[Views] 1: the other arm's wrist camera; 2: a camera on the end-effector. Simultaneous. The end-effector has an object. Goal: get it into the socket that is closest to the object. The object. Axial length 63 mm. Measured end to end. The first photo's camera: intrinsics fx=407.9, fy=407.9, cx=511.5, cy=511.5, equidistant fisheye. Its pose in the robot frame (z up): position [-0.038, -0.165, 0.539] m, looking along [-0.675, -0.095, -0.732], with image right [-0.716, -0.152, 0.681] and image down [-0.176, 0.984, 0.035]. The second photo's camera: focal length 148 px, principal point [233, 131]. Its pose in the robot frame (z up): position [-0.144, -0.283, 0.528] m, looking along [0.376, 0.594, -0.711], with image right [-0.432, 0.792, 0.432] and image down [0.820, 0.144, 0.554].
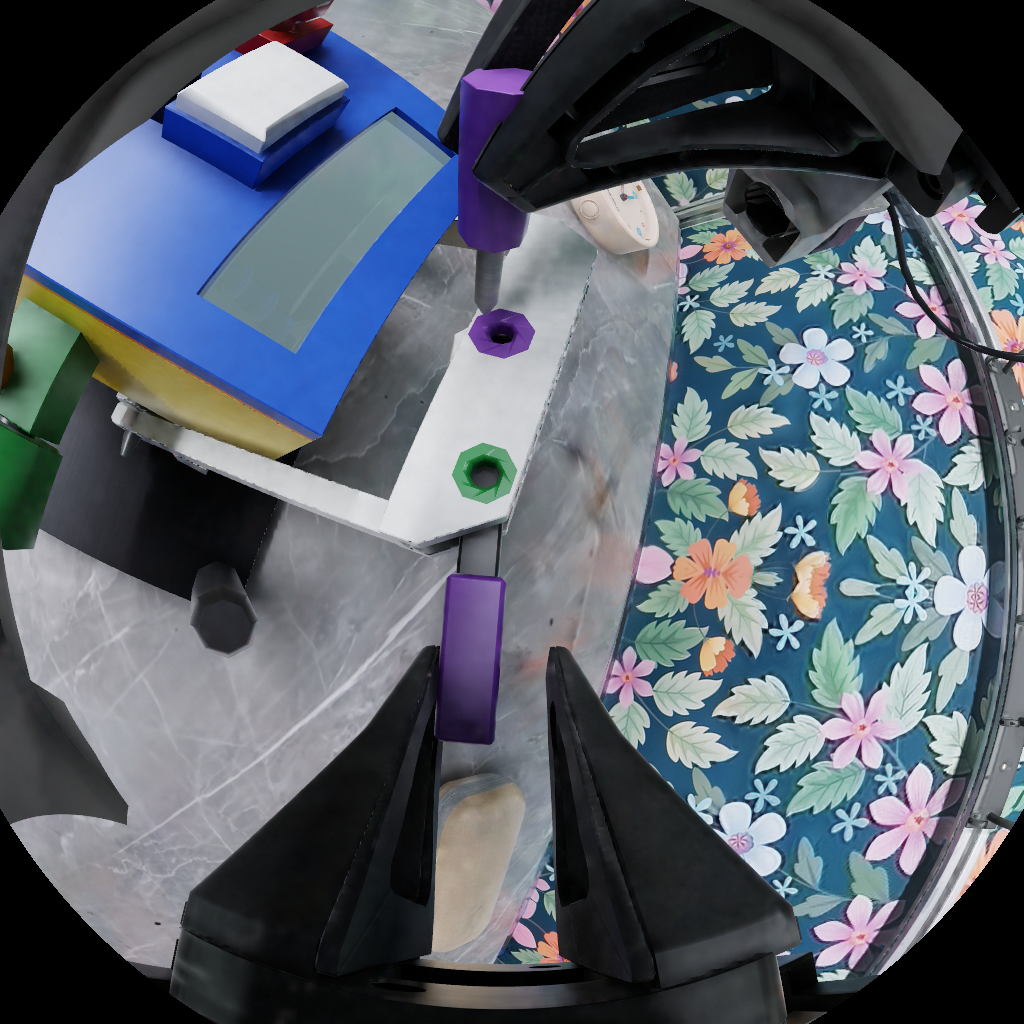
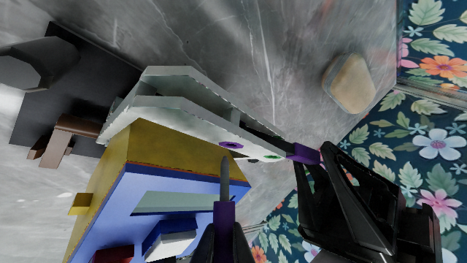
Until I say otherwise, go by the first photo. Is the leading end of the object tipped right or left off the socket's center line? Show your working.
Leading end at [485, 311]
50 mm back along its center line: [501, 144]
If it were straight, that would be at [478, 133]
The difference has a component of 23.1 px right
At about 6.0 px/mm, that's 23.1 / 6.0 = 3.8 mm
Its tail end leans asin(3.8 / 50) = 4° that way, so its leading end points left
So: left

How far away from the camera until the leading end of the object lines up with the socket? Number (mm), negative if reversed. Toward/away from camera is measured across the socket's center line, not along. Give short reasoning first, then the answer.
The first photo: leading end at [485, 311], socket at [501, 332]
The second photo: leading end at [225, 156], socket at [231, 145]
Let g be the gap along the axis, d the offset away from the first photo's camera, and s the offset to the right in the first photo
s ≈ -4.3 mm
In the first photo it looks 5.7 mm out along the axis: 0.64 g + 0.77 d + 0.02 s = 5.7
In the second photo it looks 7.8 mm out along the axis: 0.97 g - 0.11 d - 0.23 s = 7.8
Solving: g = 7.2 mm, d = 1.5 mm
So: -1.5

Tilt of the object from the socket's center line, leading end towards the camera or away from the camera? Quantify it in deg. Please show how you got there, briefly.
If it were straight, the object would be seen about 43° from end-on
It's seen about 38° from end-on
Its tail end leans 43 - 38 = 5° towards the camera, so its leading end points away from the camera
So: away, 5 degrees
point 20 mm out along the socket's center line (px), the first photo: [502, 279]
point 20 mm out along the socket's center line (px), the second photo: [227, 175]
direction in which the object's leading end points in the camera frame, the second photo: [-0.01, -0.93, 0.37]
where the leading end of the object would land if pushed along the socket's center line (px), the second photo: [226, 146]
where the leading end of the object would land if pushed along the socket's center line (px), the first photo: [486, 328]

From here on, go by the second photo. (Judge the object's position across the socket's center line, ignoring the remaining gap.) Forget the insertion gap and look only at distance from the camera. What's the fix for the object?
Move it toward the camera.

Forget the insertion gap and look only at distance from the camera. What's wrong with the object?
Too far from the camera.

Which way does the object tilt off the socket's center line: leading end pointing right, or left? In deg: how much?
left, 7 degrees
